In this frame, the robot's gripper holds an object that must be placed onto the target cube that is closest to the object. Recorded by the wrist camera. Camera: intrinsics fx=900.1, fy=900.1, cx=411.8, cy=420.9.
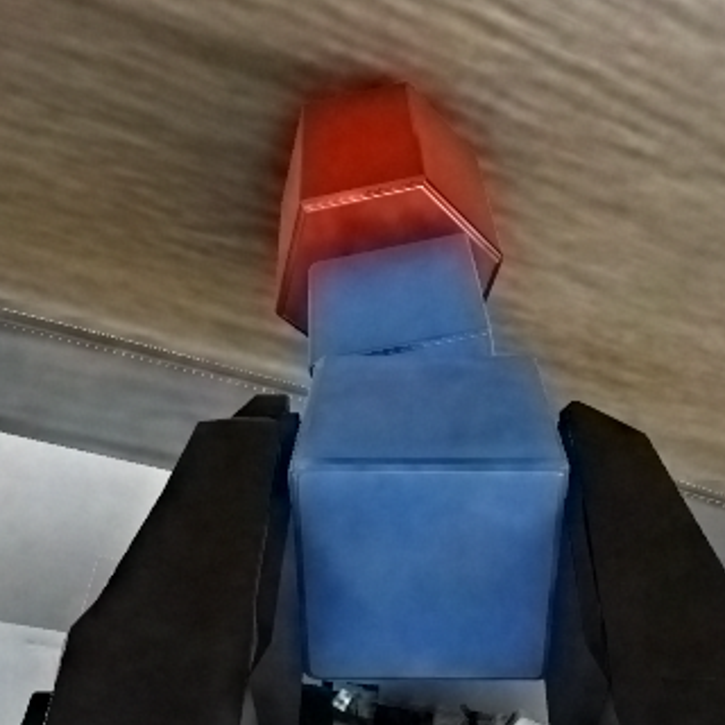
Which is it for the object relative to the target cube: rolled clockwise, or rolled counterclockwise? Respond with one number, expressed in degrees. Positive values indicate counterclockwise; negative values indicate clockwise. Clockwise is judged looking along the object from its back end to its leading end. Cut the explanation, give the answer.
-11
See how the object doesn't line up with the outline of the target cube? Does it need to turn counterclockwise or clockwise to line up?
counterclockwise
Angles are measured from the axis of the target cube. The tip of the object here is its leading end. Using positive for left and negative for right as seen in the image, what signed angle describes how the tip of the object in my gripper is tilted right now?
-3°
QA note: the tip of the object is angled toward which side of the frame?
Right
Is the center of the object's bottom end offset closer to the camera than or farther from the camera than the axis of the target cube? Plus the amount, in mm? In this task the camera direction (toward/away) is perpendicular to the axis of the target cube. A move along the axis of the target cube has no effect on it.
8.2 mm closer
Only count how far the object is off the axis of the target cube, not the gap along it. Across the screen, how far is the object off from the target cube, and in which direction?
0.8 mm to the right
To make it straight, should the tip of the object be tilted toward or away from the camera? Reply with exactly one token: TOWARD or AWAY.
TOWARD
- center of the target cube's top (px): (415, 420)
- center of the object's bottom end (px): (424, 454)
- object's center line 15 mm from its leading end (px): (425, 511)
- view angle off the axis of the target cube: 42°
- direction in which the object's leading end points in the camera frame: [0.00, -0.44, 0.90]
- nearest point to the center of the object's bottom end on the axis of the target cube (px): (423, 494)
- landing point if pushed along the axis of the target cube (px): (415, 380)
